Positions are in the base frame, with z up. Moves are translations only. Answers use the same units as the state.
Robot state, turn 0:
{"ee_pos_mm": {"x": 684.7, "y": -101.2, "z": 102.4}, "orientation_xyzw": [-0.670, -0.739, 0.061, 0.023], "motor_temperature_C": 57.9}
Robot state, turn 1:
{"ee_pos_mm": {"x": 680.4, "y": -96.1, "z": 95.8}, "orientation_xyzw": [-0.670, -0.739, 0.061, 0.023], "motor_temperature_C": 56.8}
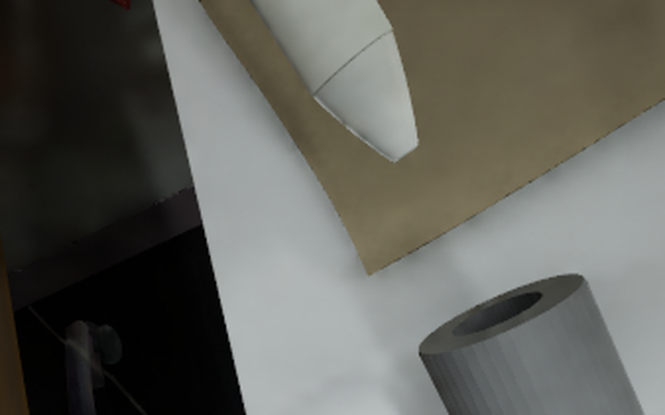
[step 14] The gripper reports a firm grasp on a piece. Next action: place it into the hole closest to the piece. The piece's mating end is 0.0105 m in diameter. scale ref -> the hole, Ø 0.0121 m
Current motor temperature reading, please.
56.8 C
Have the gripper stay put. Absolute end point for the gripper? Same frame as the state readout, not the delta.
{"x": 680.4, "y": -96.1, "z": 95.8}
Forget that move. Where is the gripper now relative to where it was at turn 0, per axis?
{"x": -4.3, "y": 5.1, "z": -6.6}
